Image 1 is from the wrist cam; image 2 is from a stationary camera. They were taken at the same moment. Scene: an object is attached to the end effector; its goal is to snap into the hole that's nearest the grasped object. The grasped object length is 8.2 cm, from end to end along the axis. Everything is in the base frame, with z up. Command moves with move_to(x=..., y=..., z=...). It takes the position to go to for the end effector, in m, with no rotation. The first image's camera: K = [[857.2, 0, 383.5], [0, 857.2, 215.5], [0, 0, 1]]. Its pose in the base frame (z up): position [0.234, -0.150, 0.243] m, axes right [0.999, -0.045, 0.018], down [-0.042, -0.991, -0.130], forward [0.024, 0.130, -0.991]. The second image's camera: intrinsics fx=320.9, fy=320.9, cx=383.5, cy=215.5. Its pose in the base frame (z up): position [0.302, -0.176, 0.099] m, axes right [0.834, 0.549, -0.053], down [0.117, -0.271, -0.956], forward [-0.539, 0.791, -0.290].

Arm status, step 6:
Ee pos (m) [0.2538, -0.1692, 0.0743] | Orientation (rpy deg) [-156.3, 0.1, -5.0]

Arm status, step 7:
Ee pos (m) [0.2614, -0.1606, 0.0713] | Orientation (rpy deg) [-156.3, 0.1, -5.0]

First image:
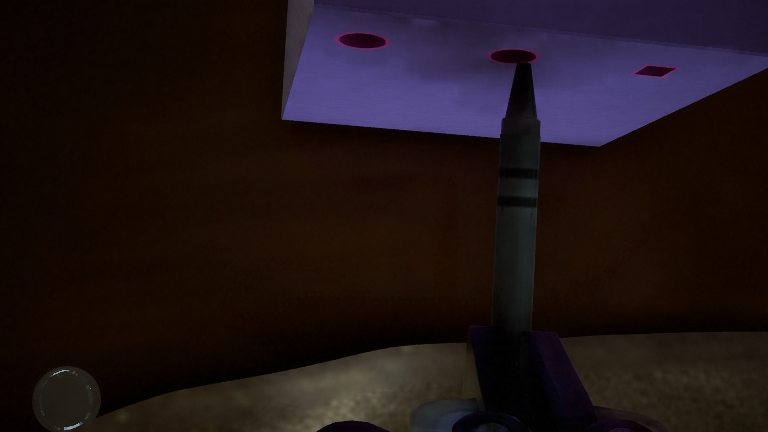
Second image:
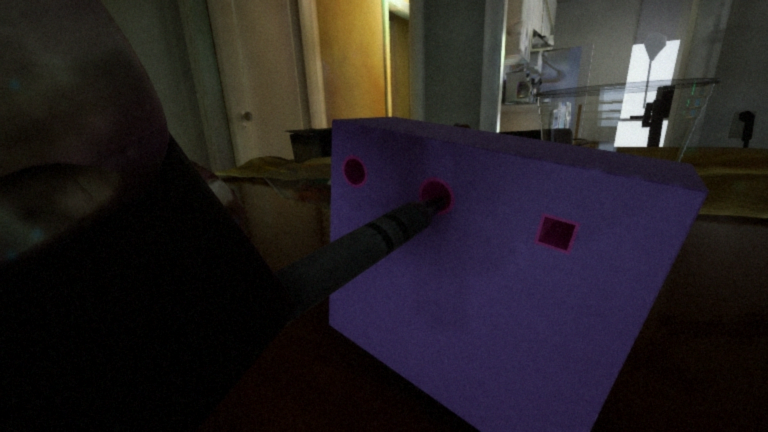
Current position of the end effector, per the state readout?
[0.2614, -0.1606, 0.0713]
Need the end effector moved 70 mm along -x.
move_to(x=0.1914, y=-0.1606, z=0.0713)
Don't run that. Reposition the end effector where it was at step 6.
move_to(x=0.2538, y=-0.1692, z=0.0743)
